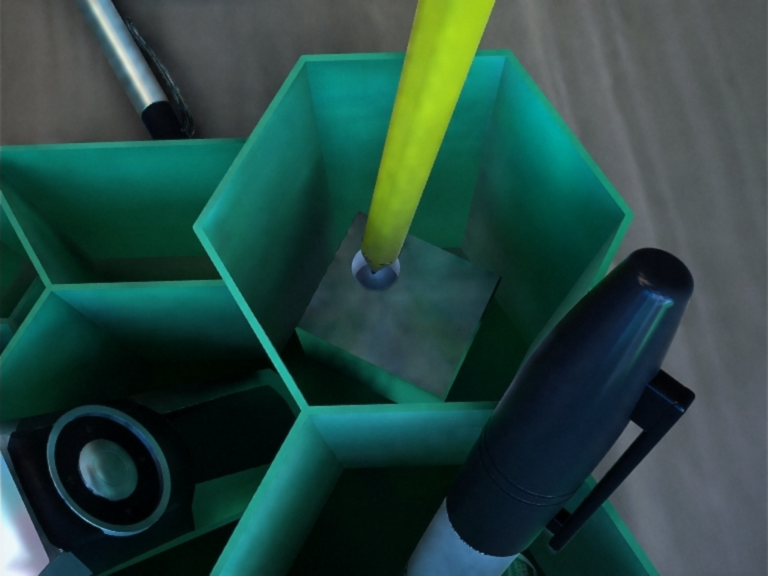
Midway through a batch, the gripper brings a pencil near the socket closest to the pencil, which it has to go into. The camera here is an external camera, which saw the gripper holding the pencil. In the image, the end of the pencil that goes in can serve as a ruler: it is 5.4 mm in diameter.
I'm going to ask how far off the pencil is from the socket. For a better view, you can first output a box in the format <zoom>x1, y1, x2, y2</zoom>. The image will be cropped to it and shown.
<zoom>310, 210, 430, 330</zoom>
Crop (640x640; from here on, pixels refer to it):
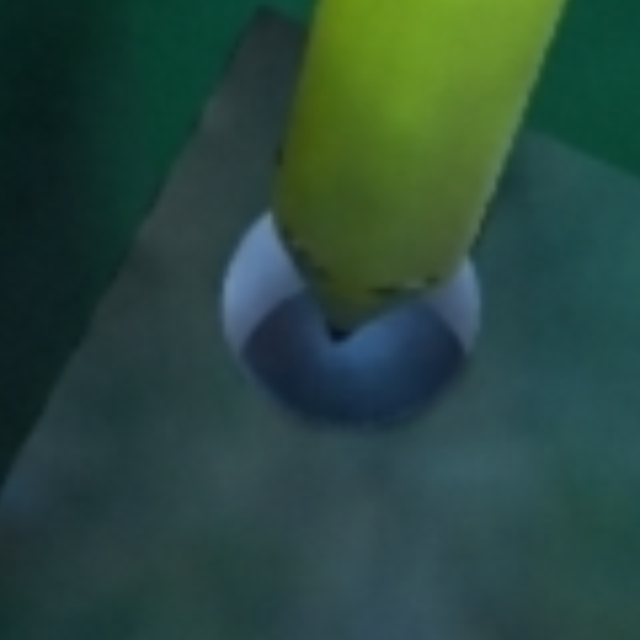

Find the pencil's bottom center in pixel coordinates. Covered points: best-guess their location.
(337, 335)

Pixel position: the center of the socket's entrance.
(351, 304)

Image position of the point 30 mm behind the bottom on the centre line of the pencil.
(421, 59)

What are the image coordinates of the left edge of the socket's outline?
(222, 308)

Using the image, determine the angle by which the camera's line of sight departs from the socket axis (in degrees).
17.9 degrees

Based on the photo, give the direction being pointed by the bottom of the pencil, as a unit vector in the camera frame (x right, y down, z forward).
[-0.10, 0.27, 0.96]

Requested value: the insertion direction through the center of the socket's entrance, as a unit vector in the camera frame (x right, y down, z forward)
[0.00, 0.28, 0.96]

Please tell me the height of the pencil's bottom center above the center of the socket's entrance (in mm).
1 mm

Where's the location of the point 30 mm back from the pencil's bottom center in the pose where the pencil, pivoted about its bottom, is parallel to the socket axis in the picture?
(328, 43)

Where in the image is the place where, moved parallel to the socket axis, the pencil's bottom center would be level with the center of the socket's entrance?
(337, 345)

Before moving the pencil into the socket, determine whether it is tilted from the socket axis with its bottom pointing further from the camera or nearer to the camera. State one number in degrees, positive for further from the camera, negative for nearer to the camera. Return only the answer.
1.1

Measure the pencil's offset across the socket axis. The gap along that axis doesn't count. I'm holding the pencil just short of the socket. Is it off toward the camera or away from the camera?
It's off toward the camera.

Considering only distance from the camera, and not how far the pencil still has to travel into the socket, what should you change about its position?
Move it farther from the camera

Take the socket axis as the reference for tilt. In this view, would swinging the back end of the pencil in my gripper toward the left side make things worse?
No

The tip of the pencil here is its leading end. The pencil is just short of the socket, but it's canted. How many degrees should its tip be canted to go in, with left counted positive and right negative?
-5.5°

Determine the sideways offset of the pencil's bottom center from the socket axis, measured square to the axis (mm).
2 mm
